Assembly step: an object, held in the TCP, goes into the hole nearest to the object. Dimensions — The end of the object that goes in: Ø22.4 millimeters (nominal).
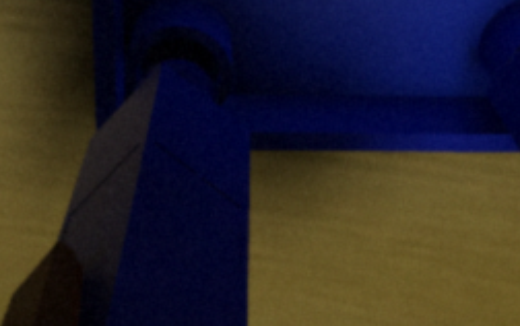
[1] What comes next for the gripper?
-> Swing the object's back end 2 deg right, pivoting on its leading end. Then guide it straight in.
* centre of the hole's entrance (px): [178, 76]
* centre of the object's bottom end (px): [177, 90]
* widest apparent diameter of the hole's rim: 84 px
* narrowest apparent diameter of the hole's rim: 75 px
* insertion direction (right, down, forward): [-0.03, -0.34, 0.94]
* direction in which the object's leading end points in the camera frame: [0.01, -0.35, 0.94]
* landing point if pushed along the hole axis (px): [179, 75]
